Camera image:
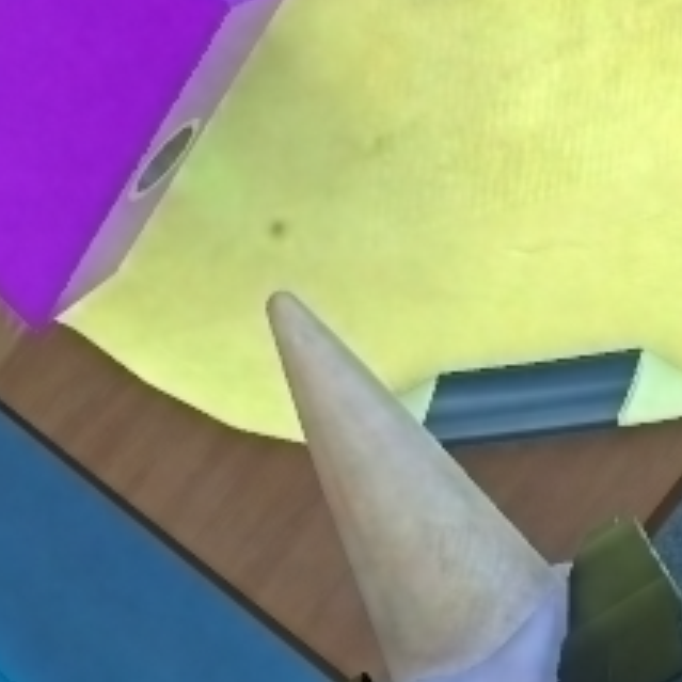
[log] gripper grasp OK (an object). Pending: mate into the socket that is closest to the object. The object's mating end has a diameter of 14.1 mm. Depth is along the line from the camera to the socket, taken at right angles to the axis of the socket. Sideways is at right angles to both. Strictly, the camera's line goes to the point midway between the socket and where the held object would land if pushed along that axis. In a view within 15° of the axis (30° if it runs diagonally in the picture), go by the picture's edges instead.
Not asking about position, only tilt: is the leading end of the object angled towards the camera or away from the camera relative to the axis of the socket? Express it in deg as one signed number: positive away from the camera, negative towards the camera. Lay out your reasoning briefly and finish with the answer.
If it were straight, the object would be seen about 85° from end-on
It's seen about 84° from end-on
Its rear end leans 85 - 84 = 1° towards the camera, so its leading end points away from the camera
Final answer: 1
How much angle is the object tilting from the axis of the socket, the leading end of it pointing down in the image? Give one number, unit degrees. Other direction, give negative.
-18
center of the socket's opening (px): (165, 159)
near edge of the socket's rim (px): (158, 152)
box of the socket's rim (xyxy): [136, 126, 193, 192]
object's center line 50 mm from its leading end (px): (449, 596)
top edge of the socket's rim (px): (192, 127)
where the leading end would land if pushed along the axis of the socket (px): (138, 172)
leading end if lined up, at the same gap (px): (295, 273)
